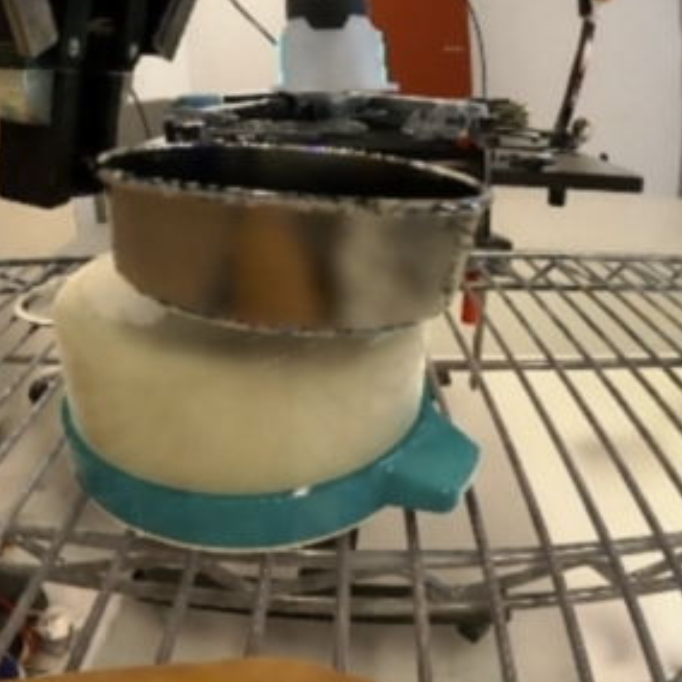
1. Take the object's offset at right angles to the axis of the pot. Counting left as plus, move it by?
13 mm

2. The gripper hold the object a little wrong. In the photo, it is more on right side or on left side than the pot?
Right side

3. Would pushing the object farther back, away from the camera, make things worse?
No

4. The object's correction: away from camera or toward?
Away from the camera.

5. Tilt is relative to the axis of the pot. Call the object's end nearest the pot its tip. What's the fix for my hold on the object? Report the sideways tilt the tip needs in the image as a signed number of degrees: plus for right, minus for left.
6.6°

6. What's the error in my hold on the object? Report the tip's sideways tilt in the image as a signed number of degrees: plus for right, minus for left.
-6.6°

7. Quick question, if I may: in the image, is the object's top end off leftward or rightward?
It is off 6.6° rightward.
